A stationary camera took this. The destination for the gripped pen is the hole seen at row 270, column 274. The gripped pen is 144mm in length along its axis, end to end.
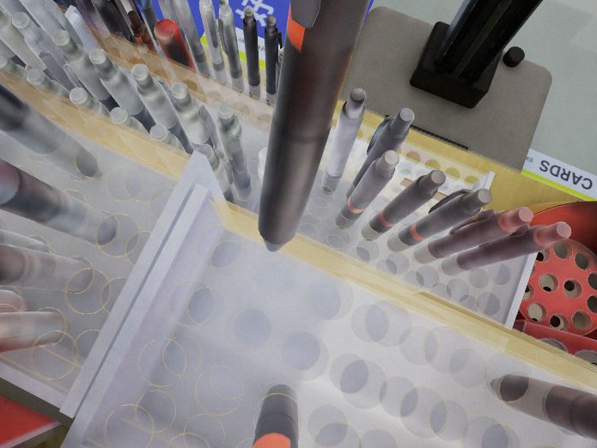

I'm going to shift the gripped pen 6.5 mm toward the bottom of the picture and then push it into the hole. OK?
Not yet. Swing the gripped pen's rear end 5 degrees to the left and 13 degrees toward the bottom of the picture, pivoting on its leading end. Then make that move, and guide it straight in.

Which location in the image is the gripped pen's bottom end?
(272, 246)

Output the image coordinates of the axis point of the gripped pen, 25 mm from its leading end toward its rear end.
(282, 205)

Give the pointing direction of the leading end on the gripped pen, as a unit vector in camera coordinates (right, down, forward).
[-0.10, 0.45, 0.89]

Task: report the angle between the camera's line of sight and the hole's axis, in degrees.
7

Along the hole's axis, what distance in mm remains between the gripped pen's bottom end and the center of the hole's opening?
Can't tell exactly from nearly end-on: about 0 to 15 mm. A look from the side would settle it.

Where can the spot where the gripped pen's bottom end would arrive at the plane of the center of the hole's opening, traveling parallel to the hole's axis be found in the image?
(272, 248)

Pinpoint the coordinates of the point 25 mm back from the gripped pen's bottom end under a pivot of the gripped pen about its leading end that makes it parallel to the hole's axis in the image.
(272, 228)

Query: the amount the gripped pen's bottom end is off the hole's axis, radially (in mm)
6.5
